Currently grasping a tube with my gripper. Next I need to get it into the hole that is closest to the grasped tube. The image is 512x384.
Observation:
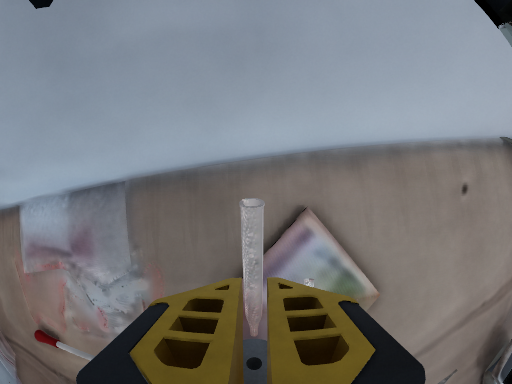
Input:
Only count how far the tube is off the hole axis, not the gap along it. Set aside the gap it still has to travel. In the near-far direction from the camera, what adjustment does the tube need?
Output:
Move it farther from the camera.

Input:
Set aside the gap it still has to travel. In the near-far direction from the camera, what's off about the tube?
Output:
It's too near the camera.
